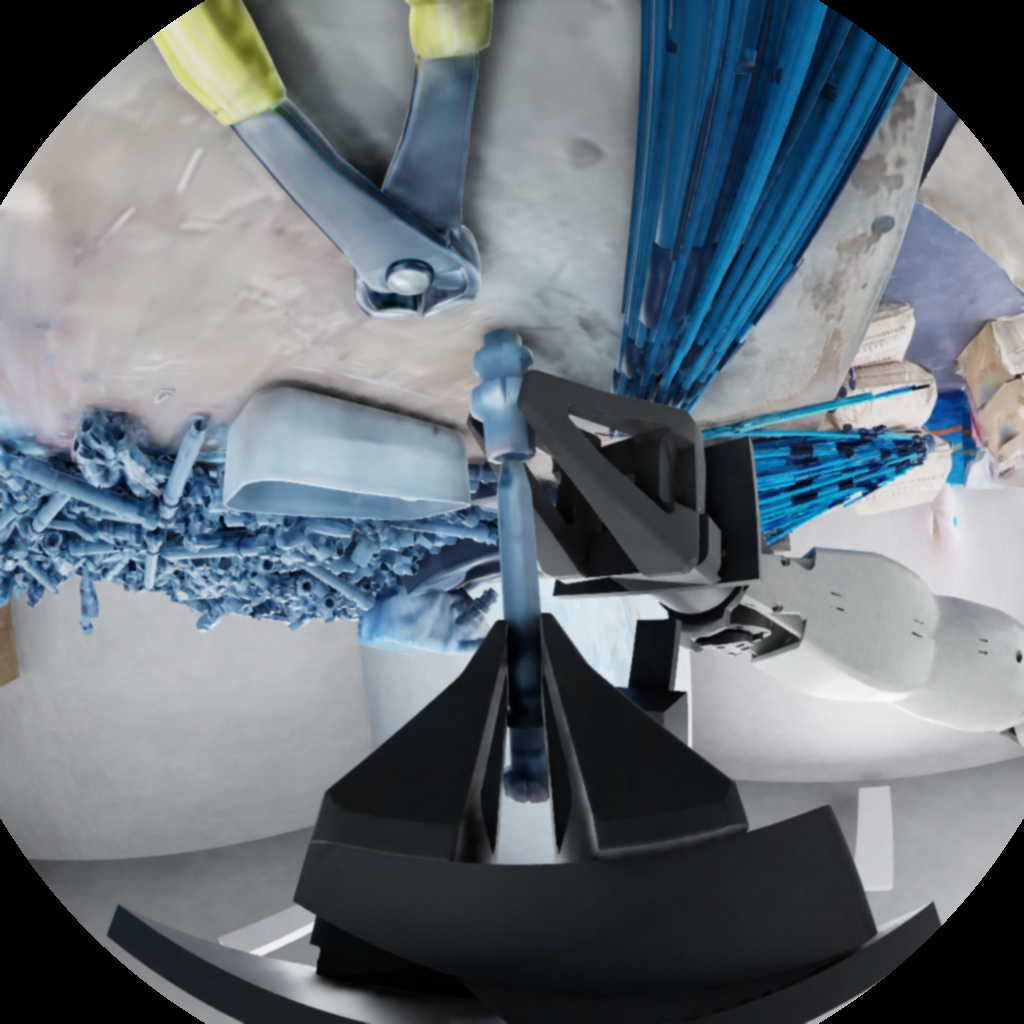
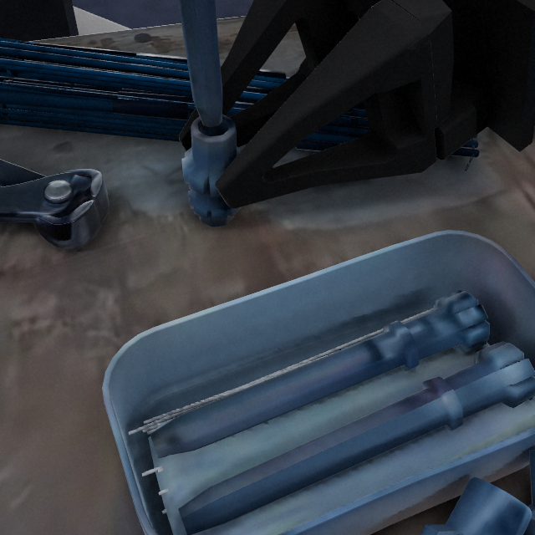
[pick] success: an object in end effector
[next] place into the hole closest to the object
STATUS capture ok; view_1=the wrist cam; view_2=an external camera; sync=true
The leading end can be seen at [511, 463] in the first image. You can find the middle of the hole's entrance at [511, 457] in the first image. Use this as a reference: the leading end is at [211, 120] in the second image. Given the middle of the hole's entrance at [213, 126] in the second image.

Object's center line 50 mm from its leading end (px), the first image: [523, 633]
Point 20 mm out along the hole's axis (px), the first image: [517, 522]
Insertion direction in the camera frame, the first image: [-0.09, -0.98, 0.15]
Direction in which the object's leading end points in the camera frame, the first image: [-0.07, -0.97, 0.21]
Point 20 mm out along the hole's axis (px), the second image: [212, 73]
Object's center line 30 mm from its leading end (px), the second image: [202, 37]
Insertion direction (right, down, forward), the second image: [-0.05, 0.63, 0.78]
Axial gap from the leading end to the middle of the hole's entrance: 2 mm
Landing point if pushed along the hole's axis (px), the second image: [212, 126]
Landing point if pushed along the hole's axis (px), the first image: [511, 457]
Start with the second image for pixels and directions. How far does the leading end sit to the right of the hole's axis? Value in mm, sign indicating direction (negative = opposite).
0
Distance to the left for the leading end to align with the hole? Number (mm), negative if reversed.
0
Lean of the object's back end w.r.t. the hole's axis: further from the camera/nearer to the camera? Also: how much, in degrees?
0 degrees
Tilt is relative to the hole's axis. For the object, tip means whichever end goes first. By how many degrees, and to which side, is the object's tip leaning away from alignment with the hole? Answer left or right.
4 degrees, right
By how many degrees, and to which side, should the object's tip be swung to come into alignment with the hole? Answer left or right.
4 degrees, left
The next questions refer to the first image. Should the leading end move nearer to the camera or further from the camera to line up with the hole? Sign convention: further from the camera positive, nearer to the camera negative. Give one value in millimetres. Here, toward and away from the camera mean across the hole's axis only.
0
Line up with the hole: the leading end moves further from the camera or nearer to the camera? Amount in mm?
0 mm
